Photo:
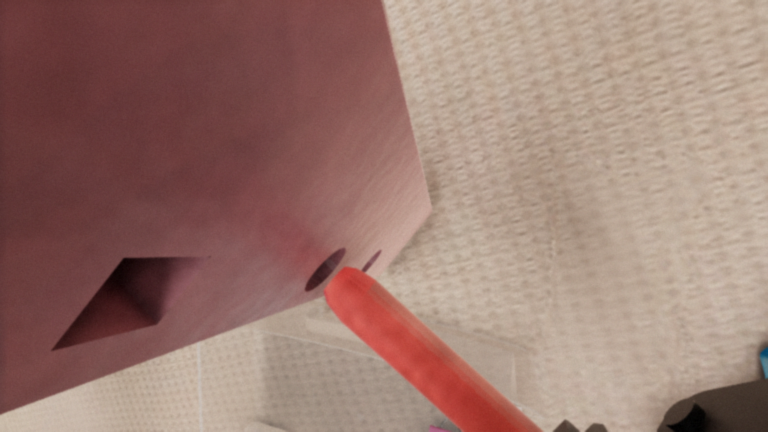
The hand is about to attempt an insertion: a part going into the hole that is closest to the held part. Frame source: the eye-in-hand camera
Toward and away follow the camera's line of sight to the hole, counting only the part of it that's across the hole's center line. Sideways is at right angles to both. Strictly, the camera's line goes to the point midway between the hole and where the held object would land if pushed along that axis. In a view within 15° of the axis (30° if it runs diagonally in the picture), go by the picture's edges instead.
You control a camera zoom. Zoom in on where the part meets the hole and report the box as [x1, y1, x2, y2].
[250, 170, 470, 390]
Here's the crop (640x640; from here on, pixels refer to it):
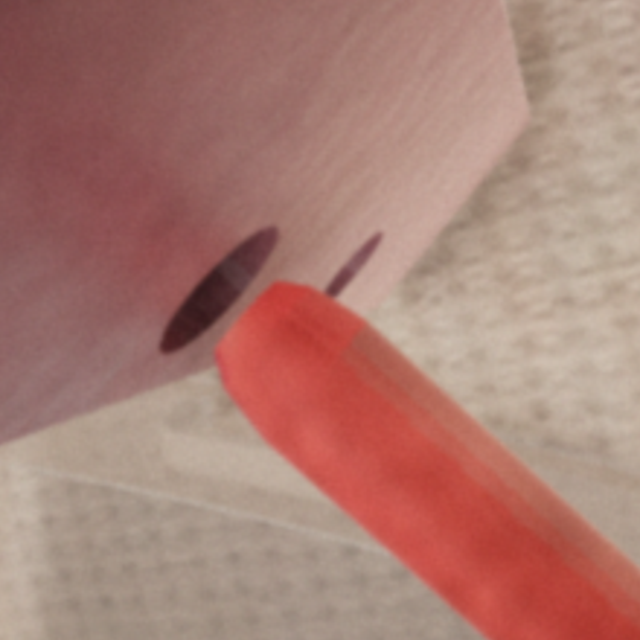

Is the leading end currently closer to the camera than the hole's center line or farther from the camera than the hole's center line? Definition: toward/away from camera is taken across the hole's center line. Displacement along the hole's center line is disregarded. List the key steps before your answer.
Leading end at [246, 315], hole at [221, 290]
Gap along the axis ≈ 2.7 mm
Pushed straight in, it lands at [226, 297]
Its miss has a component of 8.6 px farther from the camera
Scale that way ≈ 2.42 px/mm
Offset = 8.6 / 2.42 = 3.6 mm
Answer: farther

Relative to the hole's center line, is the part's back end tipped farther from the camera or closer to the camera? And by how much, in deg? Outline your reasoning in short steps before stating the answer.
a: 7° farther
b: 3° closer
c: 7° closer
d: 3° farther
If it were straight, the part would be seen about 78° from end-on
It's seen about 85° from end-on
Its back end leans 85 - 78 = 7° farther from the camera, so its leading end points closer to the camera
Answer: a

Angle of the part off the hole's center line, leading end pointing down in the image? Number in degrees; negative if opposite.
-1
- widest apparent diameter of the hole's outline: 171 px
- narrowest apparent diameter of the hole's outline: 39 px
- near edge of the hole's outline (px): [205, 275]
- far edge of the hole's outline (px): [234, 302]
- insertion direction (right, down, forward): [-0.76, -0.62, 0.21]
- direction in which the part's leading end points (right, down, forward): [-0.74, -0.66, 0.10]
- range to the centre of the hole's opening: 8.9 cm
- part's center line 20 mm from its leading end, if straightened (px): [401, 457]
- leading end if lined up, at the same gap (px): [241, 308]
